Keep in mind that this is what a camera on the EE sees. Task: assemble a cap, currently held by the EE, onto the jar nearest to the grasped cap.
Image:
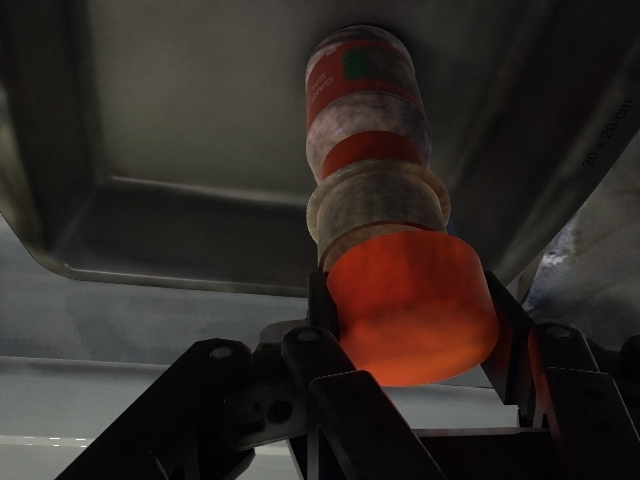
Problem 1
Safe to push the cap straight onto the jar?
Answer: Not yet. Swing the cap's tail end 5.7° to the near side, pivoting on its leading end. Shift the cap 4.3 mm left and 1.5 mm to the near side. Then slide it straight on.
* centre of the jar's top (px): (385, 269)
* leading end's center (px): (402, 279)
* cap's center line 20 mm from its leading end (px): (414, 342)
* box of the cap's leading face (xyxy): [325, 229, 480, 320]
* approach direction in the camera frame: [-0.03, -0.70, 0.71]
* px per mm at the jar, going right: 3.5
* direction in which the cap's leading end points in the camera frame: [-0.06, -0.77, 0.64]
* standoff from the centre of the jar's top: 3.4 mm
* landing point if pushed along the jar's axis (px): (401, 270)
